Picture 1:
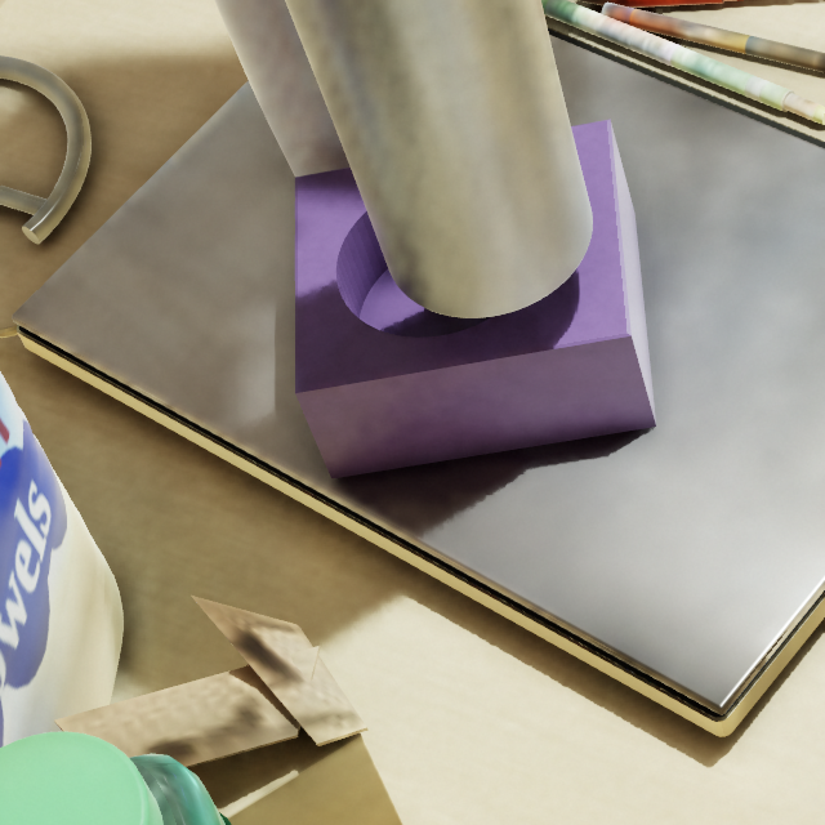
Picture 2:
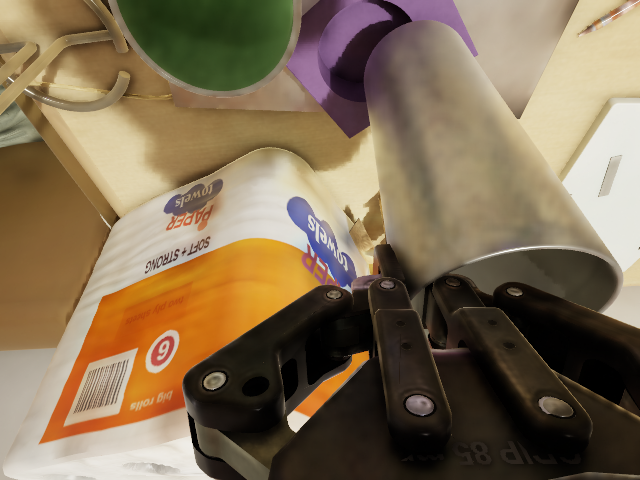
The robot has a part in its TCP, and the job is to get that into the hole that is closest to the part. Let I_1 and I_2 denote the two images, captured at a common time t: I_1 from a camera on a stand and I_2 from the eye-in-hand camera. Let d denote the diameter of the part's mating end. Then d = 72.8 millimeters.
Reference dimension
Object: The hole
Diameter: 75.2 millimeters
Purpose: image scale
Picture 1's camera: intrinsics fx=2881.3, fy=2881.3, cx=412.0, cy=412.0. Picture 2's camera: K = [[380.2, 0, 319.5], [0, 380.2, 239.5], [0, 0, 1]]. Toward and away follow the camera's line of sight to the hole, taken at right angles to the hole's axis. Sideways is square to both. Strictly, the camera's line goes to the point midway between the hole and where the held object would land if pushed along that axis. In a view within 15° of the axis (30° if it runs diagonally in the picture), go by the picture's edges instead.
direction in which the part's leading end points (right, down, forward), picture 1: [0.22, 0.61, 0.76]
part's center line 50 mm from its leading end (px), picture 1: (459, 140)
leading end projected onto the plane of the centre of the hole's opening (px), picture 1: (505, 286)
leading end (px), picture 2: (414, 74)
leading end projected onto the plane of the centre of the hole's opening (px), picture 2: (408, 57)
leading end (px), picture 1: (490, 240)

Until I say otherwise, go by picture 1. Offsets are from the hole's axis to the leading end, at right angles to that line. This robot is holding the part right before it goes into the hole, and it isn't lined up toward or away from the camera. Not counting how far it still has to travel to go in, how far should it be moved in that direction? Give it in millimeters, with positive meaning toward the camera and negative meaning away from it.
-24.7 mm

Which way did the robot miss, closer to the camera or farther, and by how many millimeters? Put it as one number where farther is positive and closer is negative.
-24.7 mm
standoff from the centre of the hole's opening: 25.0 mm
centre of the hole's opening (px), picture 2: (367, 55)
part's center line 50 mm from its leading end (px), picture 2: (428, 112)
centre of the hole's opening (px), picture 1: (438, 254)

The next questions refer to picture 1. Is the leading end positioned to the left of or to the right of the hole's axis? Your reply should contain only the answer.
right

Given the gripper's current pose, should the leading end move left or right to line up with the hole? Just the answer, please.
left
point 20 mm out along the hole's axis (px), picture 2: (370, 68)
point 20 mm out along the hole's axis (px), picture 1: (426, 217)
